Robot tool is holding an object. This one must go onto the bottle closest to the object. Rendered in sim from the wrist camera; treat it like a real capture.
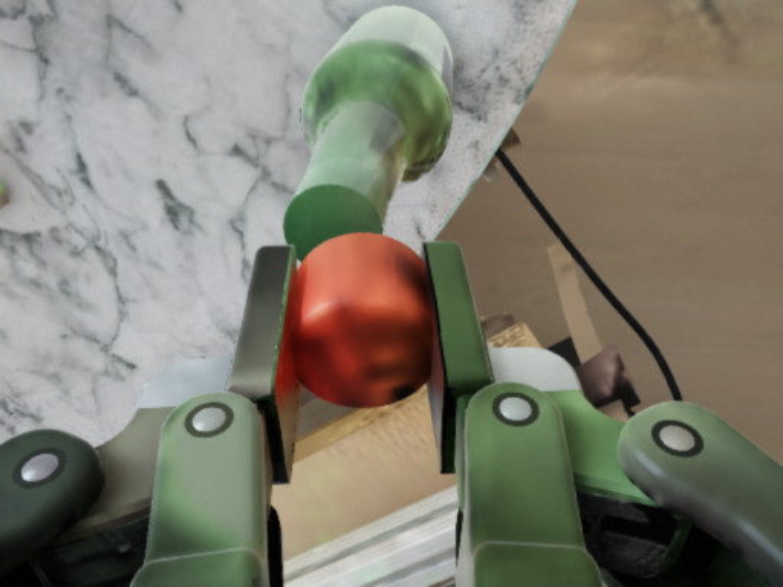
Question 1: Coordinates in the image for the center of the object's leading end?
(363,289)
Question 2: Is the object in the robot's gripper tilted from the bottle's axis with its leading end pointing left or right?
Left
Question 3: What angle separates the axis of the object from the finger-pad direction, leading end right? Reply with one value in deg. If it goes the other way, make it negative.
0
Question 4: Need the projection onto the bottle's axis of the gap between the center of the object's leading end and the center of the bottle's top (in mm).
23.4 mm
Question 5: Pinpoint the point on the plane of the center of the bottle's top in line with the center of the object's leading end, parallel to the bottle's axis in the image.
(376,236)
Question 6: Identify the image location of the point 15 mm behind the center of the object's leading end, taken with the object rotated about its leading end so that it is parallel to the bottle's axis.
(352,333)
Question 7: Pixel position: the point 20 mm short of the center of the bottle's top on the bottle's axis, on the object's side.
(315,275)
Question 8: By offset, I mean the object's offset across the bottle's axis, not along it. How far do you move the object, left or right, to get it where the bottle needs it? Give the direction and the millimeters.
9.0 mm left
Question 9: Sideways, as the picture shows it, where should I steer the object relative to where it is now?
Further left
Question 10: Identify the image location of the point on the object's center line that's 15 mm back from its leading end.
(364,345)
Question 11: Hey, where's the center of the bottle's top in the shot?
(332,231)
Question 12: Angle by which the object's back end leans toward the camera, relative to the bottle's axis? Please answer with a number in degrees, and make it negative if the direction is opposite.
-7
